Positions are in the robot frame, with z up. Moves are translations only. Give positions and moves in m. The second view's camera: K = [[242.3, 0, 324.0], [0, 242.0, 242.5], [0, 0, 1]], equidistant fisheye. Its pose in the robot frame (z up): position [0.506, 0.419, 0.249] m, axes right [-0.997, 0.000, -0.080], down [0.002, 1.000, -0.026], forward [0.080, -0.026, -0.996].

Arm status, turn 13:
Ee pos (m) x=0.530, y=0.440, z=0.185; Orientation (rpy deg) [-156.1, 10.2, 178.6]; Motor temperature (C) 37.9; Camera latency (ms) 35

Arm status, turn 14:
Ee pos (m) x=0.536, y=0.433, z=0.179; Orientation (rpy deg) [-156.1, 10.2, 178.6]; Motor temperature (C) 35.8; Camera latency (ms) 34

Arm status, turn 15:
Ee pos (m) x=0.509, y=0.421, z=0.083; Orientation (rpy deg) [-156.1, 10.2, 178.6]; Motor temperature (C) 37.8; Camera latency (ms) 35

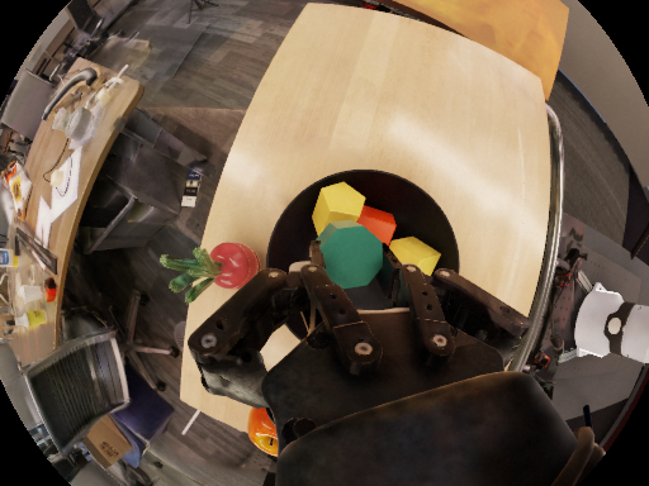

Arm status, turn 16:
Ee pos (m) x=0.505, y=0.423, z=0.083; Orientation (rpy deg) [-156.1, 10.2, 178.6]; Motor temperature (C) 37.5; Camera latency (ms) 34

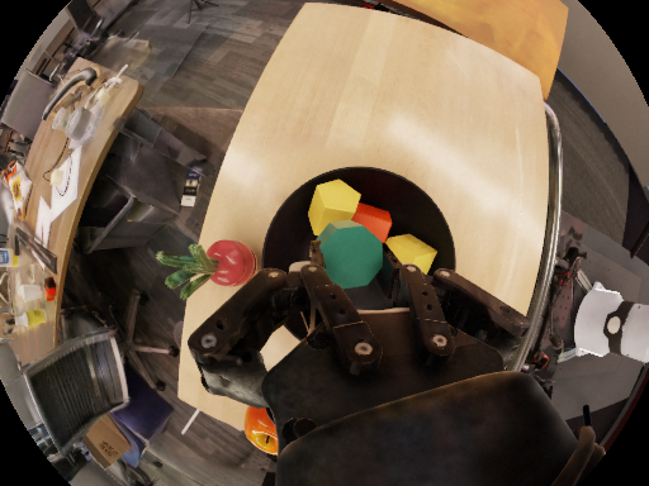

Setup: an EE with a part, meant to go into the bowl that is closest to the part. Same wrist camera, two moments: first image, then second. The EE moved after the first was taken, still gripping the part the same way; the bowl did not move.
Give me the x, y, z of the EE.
x=0.505, y=0.423, z=0.083

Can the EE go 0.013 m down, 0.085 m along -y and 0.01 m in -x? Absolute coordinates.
x=0.495, y=0.338, z=0.070

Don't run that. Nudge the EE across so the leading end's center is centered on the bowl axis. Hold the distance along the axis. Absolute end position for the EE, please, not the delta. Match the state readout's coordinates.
x=0.489, y=0.439, z=0.083
